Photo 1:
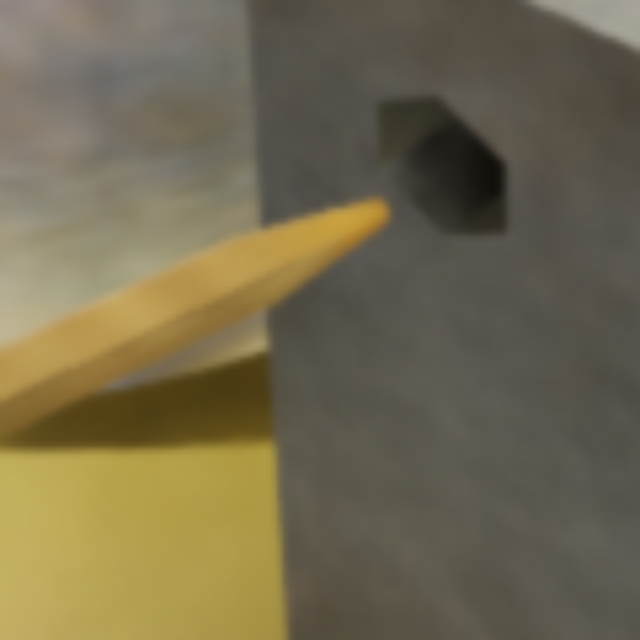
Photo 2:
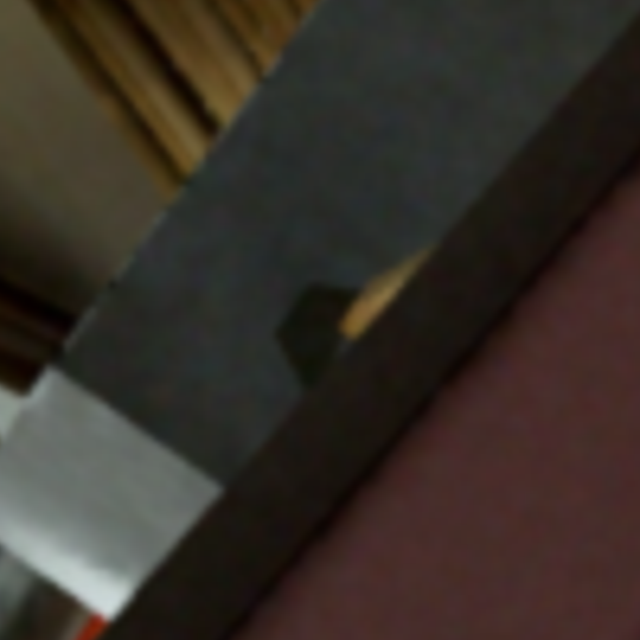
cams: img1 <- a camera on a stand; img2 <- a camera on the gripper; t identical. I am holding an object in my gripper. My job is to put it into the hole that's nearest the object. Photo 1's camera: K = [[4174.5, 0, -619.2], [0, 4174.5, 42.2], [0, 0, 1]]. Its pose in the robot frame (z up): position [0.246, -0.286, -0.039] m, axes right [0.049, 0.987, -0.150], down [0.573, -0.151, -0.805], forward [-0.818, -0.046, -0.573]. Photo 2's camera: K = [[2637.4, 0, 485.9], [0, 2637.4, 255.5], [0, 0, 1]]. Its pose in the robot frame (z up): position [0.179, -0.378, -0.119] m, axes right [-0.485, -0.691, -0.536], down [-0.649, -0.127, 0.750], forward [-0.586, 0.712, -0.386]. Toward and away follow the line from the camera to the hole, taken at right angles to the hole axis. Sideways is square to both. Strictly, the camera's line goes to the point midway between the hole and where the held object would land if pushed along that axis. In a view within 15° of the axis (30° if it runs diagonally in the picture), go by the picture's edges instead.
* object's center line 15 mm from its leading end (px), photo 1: (164,312)
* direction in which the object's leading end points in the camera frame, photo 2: [-0.27, 0.13, 0.95]
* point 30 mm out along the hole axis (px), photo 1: (34,446)
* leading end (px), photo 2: (351,326)
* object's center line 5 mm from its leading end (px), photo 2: (368,318)

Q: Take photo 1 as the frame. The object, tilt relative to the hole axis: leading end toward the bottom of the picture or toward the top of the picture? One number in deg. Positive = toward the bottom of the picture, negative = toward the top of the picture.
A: 7

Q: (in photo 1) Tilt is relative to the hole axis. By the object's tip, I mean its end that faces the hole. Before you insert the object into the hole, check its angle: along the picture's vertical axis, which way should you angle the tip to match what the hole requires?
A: Up
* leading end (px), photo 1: (379,210)
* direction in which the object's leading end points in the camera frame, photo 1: [0.83, -0.32, 0.45]

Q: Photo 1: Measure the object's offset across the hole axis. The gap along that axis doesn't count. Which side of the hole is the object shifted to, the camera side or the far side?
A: The camera side, 0.8 mm.
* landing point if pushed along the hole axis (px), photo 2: (332,345)
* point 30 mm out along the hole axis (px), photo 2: (465,224)
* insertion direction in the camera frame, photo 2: [-0.29, 0.27, 0.92]
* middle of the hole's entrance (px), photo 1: (441,166)
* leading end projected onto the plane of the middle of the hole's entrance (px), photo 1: (449,162)
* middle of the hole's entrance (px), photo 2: (342,344)

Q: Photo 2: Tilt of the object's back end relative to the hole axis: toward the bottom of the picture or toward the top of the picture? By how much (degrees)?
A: 8° down

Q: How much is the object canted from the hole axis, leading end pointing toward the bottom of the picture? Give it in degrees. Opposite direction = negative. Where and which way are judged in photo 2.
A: -8
